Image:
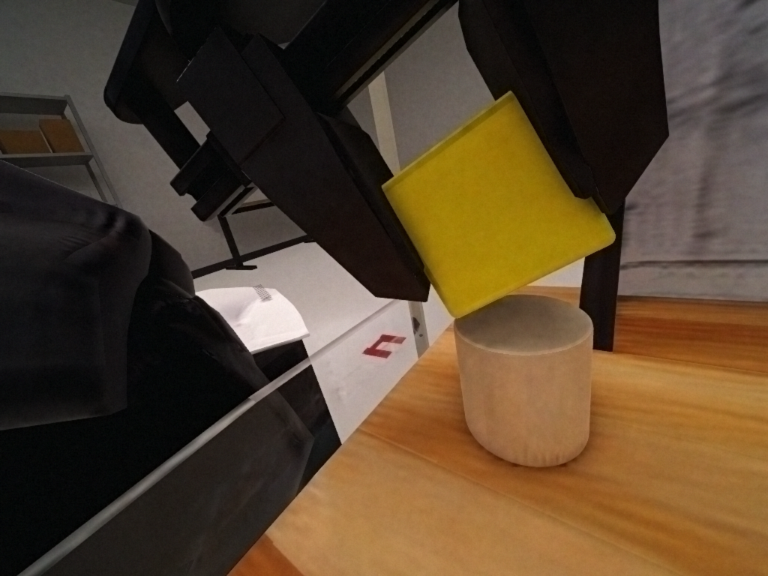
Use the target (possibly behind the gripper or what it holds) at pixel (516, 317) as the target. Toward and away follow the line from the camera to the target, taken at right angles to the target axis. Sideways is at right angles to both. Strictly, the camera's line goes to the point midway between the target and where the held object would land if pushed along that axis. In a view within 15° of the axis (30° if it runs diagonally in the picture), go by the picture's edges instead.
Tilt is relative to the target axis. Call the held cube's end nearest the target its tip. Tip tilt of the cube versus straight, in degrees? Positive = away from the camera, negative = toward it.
-3°

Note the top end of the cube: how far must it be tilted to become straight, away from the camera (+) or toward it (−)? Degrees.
-3°

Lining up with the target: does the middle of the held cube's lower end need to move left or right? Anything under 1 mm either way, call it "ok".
ok

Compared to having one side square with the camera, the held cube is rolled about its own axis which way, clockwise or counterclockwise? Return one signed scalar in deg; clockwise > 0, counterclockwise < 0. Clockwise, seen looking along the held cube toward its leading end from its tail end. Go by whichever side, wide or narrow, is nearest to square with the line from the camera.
-2

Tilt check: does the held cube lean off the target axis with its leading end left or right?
right

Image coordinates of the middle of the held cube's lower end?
x=515, y=269

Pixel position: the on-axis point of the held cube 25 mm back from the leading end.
x=457, y=168

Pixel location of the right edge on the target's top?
x=592, y=316

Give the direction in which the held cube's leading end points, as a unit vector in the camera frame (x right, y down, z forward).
[0.53, 0.84, 0.09]

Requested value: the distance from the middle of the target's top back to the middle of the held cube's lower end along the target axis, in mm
11.6 mm

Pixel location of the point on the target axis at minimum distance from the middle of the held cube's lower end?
x=514, y=269

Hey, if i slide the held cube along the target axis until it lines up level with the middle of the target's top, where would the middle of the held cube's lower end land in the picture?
x=517, y=316

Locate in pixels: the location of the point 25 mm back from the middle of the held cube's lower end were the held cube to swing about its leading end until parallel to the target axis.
x=508, y=144
